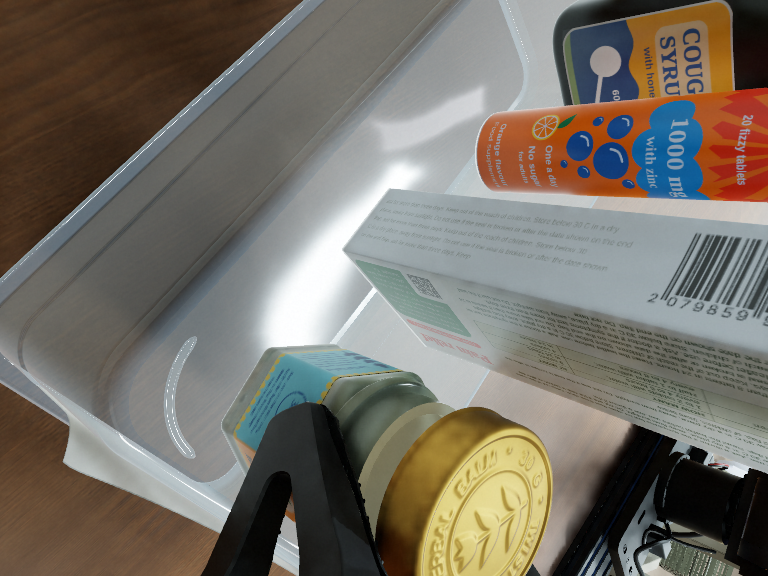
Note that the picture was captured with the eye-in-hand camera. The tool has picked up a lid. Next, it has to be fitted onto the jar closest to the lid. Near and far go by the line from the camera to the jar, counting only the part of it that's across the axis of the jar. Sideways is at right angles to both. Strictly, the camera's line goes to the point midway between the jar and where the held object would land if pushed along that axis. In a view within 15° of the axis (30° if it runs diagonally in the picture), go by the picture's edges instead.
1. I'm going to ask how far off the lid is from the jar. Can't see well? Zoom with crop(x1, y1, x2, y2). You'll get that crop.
crop(260, 296, 540, 576)
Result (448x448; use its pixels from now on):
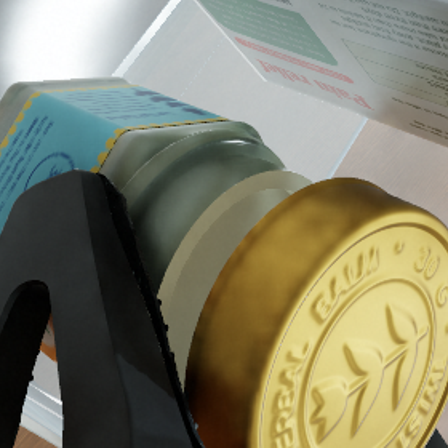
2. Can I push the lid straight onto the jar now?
No. Tilt the lid's rear end 3 degrees further from the camera, pivoting on its leading end. Then guide it straight on.
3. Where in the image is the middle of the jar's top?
(251, 299)
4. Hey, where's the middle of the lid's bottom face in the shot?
(308, 332)
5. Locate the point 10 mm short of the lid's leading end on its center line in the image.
(370, 370)
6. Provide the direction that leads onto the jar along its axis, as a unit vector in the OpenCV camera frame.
[-0.67, -0.15, 0.73]
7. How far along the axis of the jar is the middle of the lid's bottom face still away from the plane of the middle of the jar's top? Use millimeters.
9.8 mm
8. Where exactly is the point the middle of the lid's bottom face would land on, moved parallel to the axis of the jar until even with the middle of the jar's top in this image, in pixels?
(252, 300)
